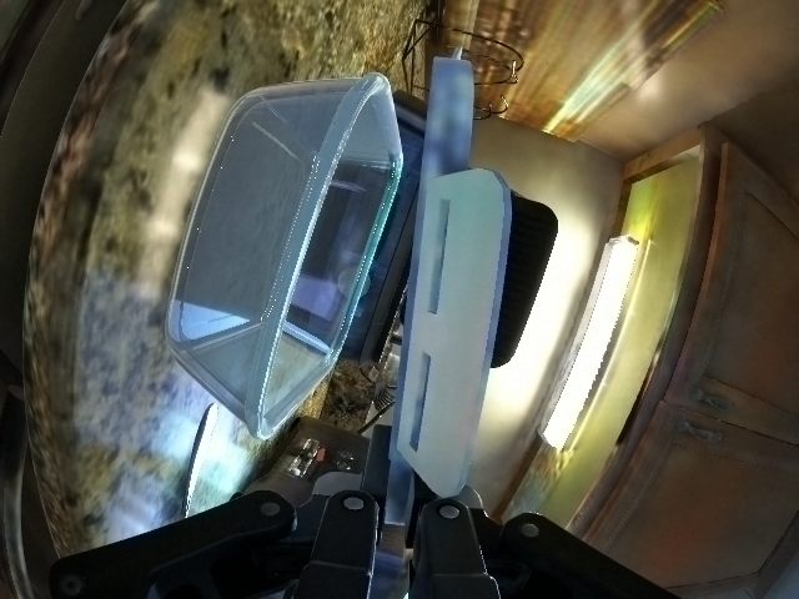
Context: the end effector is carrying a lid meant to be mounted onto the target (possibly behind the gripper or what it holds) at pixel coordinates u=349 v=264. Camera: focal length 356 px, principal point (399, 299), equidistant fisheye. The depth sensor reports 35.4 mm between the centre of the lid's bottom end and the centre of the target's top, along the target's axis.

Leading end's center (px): (411, 286)
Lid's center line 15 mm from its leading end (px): (441, 290)
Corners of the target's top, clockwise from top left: (384, 43), (406, 165), (338, 362), (247, 468)
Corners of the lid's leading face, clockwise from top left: (437, 17), (425, 161), (400, 382), (376, 557)
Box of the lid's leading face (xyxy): [376, 17, 437, 557]
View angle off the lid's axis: 90°
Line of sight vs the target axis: 79°
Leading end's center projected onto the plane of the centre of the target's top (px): (343, 263)
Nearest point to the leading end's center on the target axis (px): (411, 286)
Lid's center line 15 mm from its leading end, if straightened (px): (440, 297)

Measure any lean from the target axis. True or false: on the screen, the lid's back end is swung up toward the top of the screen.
True

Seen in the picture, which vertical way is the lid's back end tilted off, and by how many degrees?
Up, 13°

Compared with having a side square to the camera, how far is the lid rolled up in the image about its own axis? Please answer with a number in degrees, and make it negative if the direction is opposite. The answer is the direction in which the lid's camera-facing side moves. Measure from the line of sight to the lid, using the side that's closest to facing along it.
-6

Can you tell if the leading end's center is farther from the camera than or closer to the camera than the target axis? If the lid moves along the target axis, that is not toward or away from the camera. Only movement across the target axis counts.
Closer
